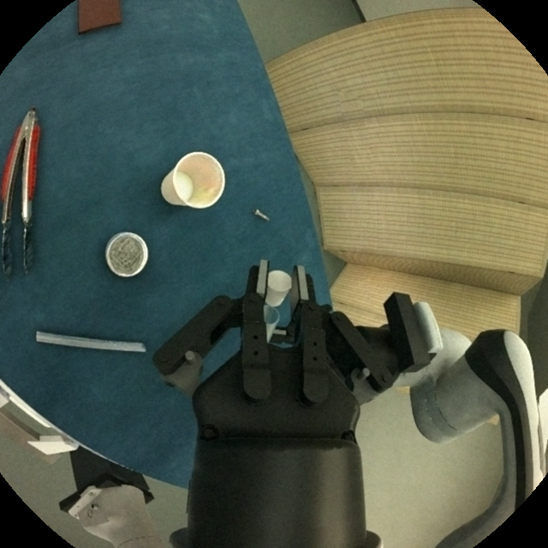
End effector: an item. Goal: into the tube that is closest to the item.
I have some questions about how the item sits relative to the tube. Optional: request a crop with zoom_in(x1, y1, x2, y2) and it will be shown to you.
zoom_in(220, 250, 320, 350)
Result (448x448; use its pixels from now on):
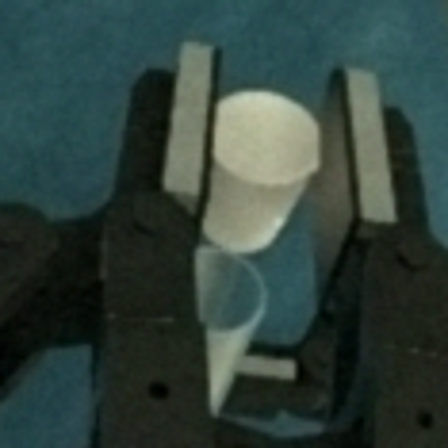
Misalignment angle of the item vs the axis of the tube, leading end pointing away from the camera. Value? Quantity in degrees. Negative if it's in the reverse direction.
2
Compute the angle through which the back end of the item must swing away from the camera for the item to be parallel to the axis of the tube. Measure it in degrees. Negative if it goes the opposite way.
2
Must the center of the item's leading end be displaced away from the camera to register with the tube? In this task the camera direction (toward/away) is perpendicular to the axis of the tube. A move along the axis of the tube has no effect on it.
no
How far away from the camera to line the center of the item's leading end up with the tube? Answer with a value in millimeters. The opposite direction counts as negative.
-6.4
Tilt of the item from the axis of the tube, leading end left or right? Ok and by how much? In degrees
right, 1°
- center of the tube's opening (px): (215,288)
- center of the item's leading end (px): (237,220)
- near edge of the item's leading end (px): (226,251)
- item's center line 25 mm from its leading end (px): (263,139)
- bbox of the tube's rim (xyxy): [168, 250, 260, 328]
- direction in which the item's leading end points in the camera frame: [-0.18, 0.65, 0.74]
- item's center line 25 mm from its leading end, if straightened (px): (266,137)
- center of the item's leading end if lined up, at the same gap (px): (230,246)
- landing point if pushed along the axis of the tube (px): (222,263)
